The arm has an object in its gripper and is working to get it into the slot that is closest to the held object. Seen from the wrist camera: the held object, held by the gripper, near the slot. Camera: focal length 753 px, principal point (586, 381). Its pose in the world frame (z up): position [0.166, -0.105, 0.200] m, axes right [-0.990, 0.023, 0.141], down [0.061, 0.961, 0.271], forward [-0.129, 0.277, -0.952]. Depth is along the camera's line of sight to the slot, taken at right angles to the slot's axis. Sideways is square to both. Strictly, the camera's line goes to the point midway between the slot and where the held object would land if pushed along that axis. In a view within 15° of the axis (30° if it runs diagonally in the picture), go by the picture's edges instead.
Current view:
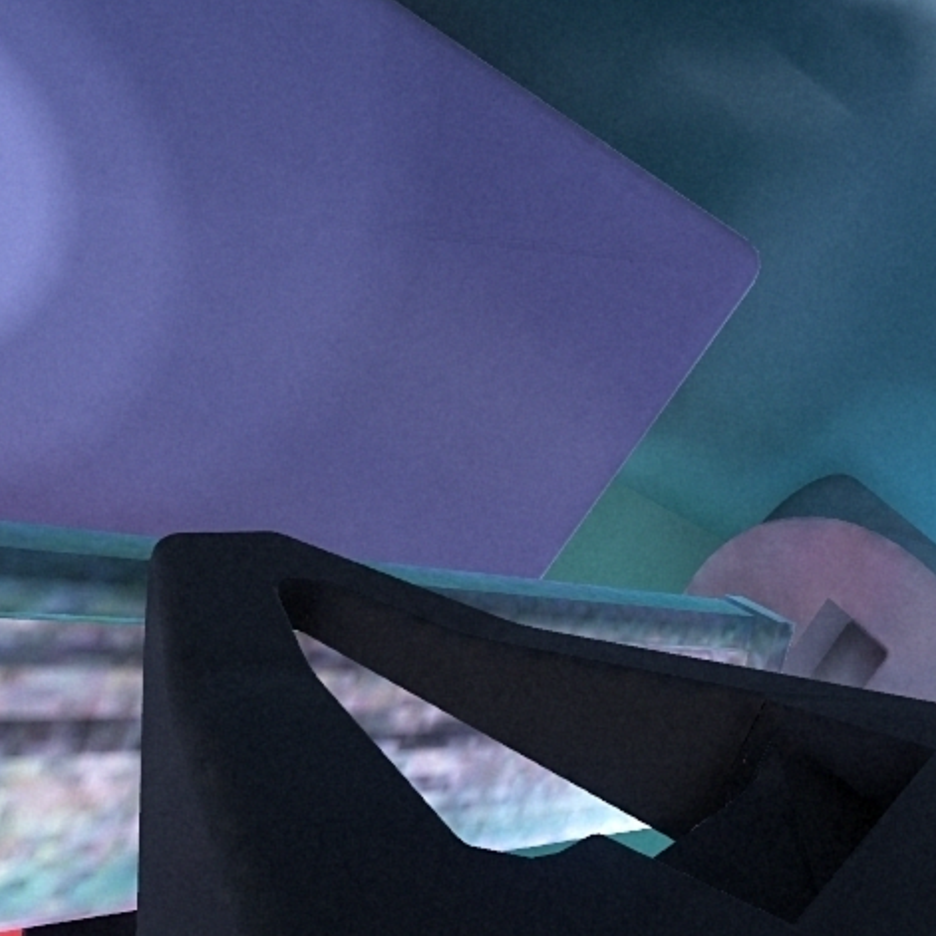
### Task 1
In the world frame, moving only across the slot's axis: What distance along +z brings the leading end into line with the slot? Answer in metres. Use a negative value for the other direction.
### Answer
-0.0006
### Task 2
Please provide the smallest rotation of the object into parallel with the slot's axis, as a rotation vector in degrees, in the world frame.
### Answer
[-2, -5, -2]
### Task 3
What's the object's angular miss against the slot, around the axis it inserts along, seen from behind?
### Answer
18.4 degrees counterclockwise
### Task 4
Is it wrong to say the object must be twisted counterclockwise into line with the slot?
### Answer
Yes
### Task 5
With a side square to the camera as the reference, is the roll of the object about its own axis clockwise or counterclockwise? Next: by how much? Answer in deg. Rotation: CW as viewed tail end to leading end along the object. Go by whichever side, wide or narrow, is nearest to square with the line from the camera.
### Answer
27.9° clockwise
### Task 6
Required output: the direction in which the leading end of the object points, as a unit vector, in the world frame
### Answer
[-0.81, 0.42, -0.40]
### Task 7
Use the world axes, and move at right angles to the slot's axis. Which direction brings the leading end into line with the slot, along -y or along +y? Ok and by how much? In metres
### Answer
0.0004 m -y
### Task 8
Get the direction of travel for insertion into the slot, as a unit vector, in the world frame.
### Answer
[-0.75, 0.44, -0.49]
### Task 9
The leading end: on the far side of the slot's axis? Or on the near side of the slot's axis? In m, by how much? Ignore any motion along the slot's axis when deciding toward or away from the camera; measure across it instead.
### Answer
0.0002 m to the near side
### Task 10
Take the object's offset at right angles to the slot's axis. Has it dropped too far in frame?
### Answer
Yes
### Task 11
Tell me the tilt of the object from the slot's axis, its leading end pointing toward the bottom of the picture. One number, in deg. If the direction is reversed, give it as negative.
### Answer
2.1
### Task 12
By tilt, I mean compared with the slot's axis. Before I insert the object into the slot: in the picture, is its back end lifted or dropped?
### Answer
Lifted
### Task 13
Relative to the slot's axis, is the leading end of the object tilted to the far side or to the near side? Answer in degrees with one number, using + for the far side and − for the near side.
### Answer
-5.7
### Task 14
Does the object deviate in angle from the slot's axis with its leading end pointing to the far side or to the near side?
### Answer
near side
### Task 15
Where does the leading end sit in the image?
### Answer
(741, 708)
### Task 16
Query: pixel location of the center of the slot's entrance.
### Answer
(804, 699)
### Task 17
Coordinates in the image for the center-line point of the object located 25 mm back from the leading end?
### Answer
(651, 711)
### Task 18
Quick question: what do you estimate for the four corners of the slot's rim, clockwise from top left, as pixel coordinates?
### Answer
(828, 597), (890, 651), (779, 804), (727, 741)
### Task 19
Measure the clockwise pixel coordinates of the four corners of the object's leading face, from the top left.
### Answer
(742, 596), (798, 625), (740, 830), (687, 786)
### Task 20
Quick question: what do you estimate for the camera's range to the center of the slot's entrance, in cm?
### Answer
18.6 cm
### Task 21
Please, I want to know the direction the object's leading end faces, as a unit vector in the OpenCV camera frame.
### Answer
[0.76, 0.25, 0.61]
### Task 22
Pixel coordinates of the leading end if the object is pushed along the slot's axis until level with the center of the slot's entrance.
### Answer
(805, 702)
